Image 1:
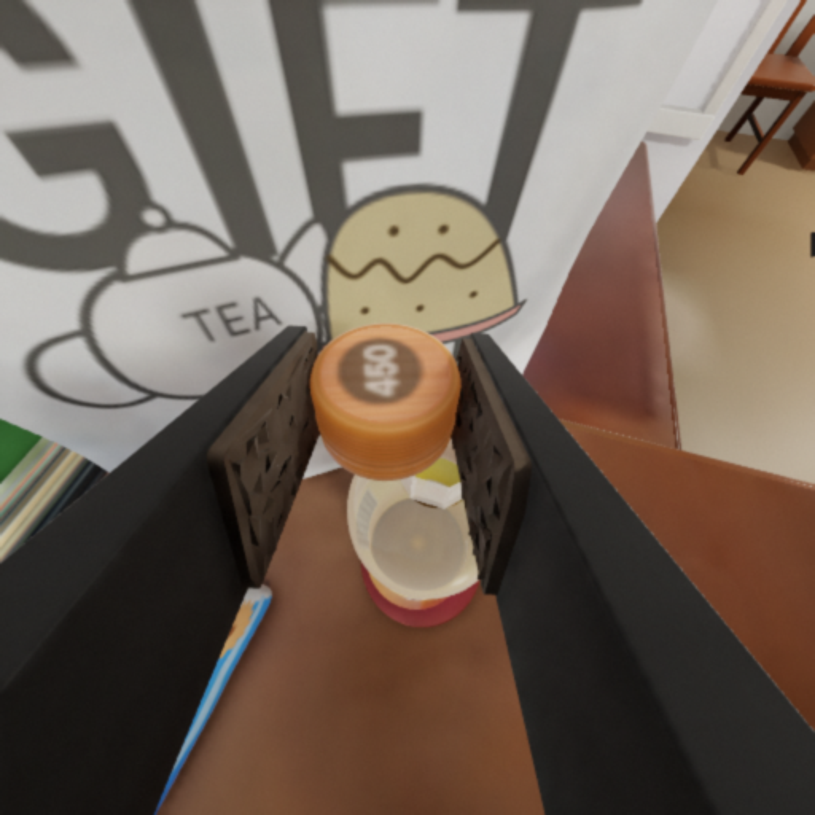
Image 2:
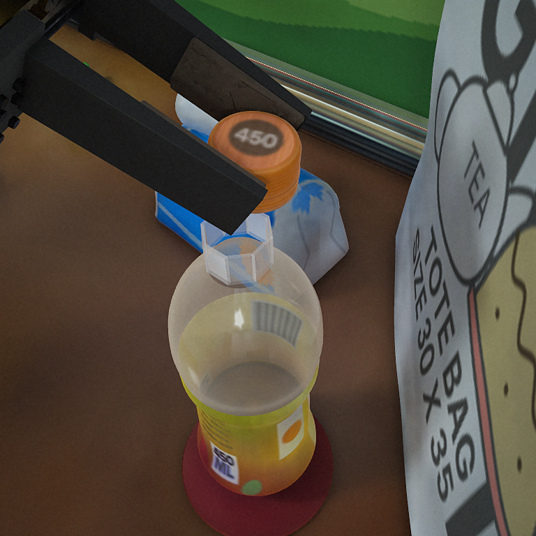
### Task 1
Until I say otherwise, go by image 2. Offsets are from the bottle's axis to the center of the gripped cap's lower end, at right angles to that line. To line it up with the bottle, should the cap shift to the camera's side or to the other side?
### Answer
the camera's side
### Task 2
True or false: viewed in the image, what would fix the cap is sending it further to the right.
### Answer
False
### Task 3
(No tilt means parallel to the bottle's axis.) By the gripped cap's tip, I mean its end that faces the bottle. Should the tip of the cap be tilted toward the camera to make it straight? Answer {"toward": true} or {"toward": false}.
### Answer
{"toward": true}
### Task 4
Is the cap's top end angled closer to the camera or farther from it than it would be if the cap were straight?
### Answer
It's angled closer to the camera.
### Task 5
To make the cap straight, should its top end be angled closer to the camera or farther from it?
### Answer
It should be angled farther from the camera.
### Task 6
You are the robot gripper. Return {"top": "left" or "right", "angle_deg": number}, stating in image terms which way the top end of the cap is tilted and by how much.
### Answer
{"top": "right", "angle_deg": 4.5}
